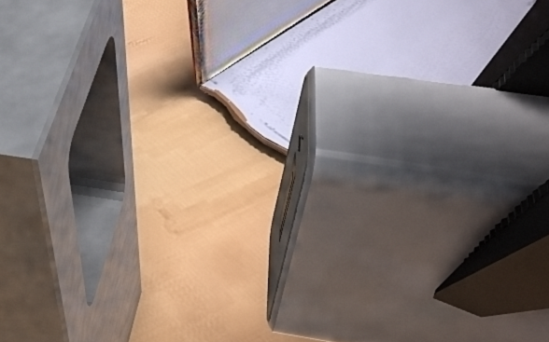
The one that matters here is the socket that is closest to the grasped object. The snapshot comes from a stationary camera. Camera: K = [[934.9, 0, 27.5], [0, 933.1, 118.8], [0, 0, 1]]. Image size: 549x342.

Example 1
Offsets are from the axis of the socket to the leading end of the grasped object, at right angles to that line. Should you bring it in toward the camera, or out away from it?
In toward the camera

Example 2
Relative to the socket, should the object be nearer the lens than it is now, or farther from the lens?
Nearer

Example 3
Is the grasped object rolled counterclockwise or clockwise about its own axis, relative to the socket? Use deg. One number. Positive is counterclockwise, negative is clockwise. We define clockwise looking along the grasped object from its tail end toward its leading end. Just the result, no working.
-8

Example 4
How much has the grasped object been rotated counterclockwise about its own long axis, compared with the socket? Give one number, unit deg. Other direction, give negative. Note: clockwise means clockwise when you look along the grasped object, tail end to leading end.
-8

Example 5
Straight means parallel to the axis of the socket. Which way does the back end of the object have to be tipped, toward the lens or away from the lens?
Toward the lens

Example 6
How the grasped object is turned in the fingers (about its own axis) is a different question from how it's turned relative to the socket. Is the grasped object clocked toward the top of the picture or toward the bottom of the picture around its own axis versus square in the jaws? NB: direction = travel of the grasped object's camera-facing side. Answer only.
Up
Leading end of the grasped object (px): (285, 200)
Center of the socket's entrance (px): (100, 175)
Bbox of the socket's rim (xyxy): [65, 24, 126, 316]
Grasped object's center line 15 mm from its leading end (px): (394, 216)
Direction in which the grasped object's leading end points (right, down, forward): [-0.97, -0.14, 0.18]
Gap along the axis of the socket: 26.6 mm
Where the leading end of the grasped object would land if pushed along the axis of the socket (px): (105, 173)
